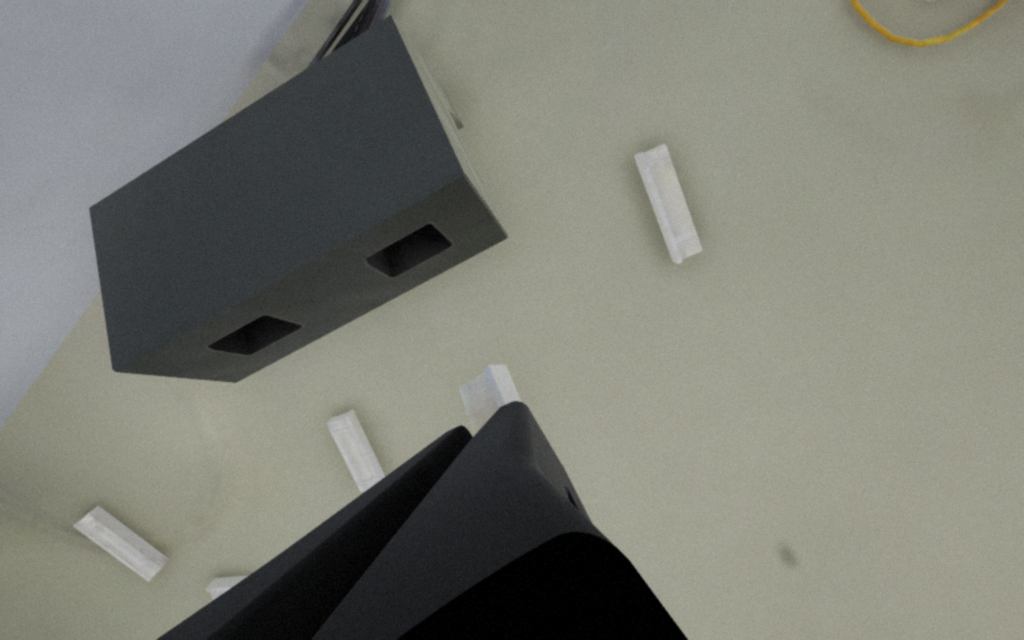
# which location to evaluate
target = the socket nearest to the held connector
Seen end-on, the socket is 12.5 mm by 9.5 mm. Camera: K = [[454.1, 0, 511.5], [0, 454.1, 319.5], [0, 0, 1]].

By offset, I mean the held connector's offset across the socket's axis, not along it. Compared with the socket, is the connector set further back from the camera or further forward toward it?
Further back
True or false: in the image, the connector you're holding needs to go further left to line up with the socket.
True
